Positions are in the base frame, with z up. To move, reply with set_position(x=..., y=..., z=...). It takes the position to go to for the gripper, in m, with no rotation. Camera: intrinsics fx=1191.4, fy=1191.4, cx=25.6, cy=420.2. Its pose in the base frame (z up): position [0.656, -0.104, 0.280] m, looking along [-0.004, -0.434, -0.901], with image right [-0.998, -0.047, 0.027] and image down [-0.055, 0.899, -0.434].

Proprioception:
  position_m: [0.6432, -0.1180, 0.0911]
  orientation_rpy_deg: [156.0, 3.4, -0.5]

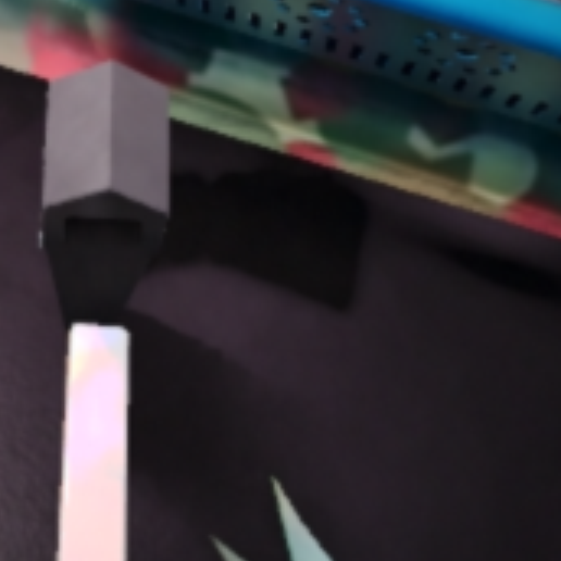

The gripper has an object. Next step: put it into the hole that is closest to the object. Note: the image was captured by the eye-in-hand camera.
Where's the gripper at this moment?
[0.6432, -0.1180, 0.0911]
